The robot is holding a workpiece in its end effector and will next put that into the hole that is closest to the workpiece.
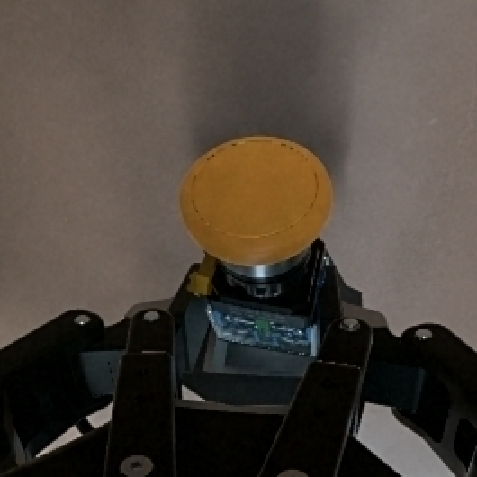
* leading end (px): (274, 316)
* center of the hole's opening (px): (269, 333)
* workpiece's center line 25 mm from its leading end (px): (269, 285)
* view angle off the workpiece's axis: 25 deg
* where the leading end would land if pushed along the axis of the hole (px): (276, 331)
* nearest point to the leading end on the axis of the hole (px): (266, 318)
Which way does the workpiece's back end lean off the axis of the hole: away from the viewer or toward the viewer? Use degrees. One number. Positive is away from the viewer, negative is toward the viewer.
-8
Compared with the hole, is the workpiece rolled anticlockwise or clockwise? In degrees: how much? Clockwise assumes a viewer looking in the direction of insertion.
clockwise, 9 deg
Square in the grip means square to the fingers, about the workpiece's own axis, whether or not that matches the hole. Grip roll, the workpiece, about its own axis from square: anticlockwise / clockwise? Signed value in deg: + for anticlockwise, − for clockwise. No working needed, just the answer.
-10
